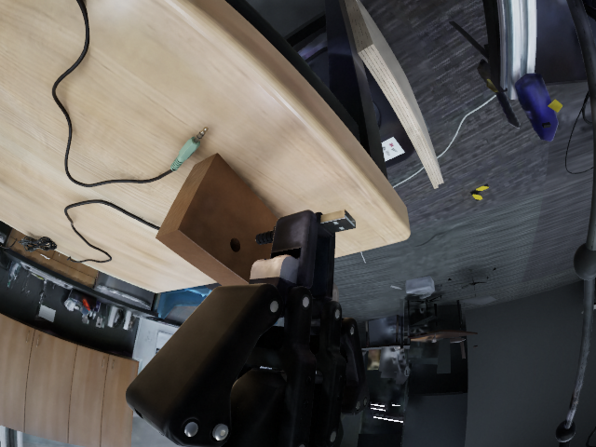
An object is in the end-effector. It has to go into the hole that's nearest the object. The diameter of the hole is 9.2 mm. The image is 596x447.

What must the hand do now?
Tilt the object's tail end 4 deg away from the camera, pivoting on its leading end. Shift the object 3.0 mm away from the camera. Then push it straight in.
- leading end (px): (258, 239)
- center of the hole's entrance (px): (235, 245)
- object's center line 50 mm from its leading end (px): (336, 222)
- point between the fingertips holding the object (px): (307, 223)
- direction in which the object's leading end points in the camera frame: [-0.82, 0.20, 0.54]
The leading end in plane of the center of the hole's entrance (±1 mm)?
no
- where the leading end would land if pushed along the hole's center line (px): (232, 245)
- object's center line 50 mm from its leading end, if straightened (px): (339, 221)
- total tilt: 4 deg
